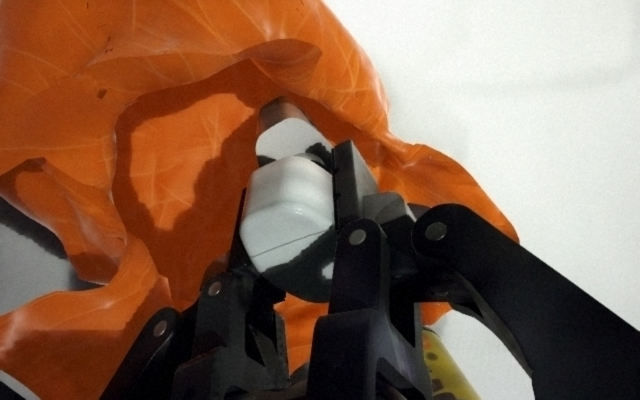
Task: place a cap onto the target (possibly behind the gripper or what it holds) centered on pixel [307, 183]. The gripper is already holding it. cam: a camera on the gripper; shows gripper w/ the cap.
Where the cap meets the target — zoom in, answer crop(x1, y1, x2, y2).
crop(210, 110, 410, 310)
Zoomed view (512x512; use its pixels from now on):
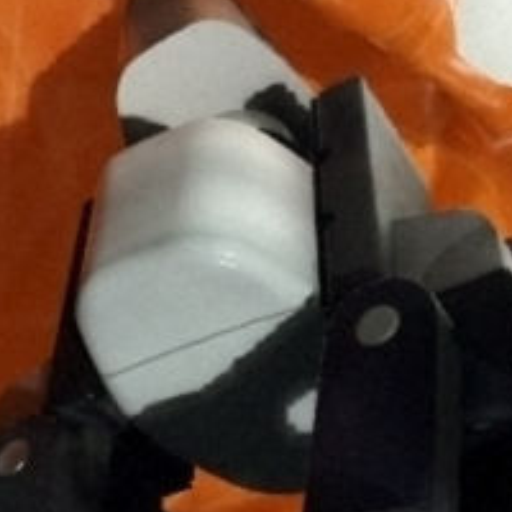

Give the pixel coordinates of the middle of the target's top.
(249, 188)

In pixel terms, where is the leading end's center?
(250, 259)

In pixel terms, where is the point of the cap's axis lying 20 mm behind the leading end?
(247, 384)

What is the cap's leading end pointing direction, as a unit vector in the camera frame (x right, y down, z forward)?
[-0.01, -0.68, 0.73]

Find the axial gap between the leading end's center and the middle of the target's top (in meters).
0.018 m

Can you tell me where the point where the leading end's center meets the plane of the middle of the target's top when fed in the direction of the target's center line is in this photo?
(237, 213)

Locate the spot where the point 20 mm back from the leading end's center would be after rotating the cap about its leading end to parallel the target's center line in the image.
(270, 326)

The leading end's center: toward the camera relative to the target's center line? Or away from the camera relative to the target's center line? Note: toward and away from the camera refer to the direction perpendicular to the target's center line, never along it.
Away

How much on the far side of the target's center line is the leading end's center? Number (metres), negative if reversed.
0.003

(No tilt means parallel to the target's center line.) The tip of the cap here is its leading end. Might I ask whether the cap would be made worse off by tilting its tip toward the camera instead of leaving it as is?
Yes

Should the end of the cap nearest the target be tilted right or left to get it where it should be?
left

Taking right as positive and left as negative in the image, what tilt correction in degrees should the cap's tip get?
-13°

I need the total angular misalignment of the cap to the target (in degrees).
24°
